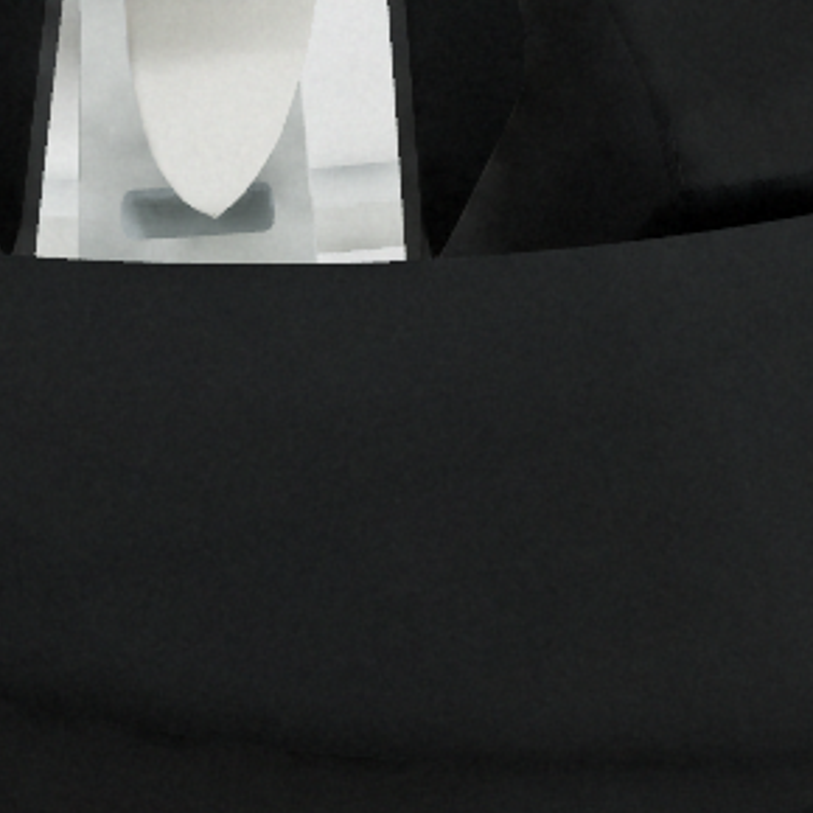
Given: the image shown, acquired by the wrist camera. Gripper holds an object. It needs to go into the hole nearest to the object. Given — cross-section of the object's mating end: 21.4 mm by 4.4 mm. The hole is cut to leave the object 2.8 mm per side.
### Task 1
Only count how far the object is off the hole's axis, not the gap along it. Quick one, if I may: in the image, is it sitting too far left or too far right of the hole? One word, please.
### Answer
right
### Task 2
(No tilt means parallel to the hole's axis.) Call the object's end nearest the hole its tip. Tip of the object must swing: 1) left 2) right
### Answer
2
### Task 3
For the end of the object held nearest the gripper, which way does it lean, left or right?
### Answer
right
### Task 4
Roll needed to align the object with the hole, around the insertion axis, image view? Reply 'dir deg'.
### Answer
cw 9.2
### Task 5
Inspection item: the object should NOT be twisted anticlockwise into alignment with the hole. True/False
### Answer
True
